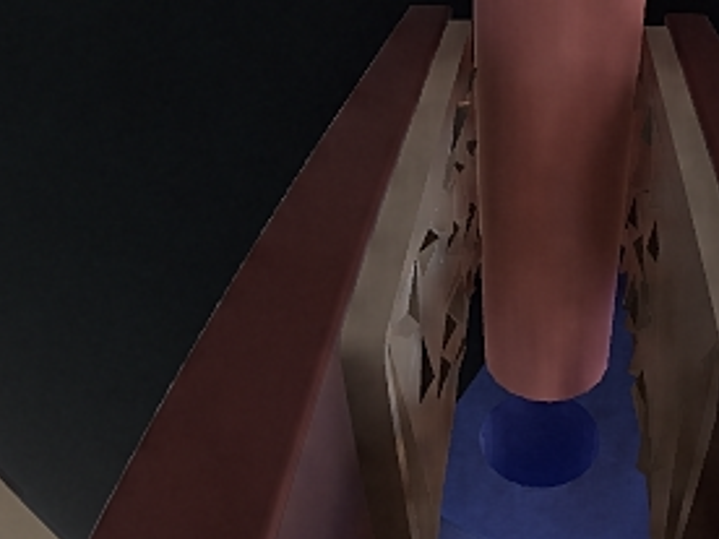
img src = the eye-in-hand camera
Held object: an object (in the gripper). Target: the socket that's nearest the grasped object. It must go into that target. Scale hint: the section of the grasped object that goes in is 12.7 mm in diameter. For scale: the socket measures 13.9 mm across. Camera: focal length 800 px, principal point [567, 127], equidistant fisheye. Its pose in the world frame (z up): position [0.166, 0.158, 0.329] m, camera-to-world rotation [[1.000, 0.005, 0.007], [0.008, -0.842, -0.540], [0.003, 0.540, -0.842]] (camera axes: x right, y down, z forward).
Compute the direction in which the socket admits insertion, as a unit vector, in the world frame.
[-0.04, -1.00, 0.00]
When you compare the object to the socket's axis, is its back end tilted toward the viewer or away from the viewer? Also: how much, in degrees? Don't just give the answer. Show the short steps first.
If it were straight, the object would be seen about 40° from end-on
It's seen about 43° from end-on
Its back end leans 43 - 40 = 3° away from the viewer, so its leading end points toward the viewer
=> Away, 3 deg
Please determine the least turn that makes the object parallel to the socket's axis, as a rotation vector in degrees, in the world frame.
[3, 0, 0]
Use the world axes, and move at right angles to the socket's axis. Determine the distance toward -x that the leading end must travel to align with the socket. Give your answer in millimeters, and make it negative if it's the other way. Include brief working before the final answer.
Move to the right ≈ -0.4 mm, along [1.00, -0.04, 0.01]
Move away from the viewer ≈ 0.5 mm, along [0.01, 0.00, -1.00]
x: -0.4 × 1.0 + 0.5 × 0.01 = -0.4 mm
=> 0.4
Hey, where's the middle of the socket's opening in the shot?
[540, 437]
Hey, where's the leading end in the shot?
[546, 365]
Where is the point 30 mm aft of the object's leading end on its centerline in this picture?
[555, 110]
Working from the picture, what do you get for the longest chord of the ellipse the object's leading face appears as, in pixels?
121 px
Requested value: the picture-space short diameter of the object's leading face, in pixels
87 px
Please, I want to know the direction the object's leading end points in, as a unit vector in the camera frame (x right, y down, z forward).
[-0.04, 0.86, 0.50]
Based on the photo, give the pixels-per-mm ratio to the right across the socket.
8.6
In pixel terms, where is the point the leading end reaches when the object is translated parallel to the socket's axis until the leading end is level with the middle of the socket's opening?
[543, 441]
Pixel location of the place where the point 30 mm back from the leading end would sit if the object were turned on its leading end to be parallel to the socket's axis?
[558, 118]
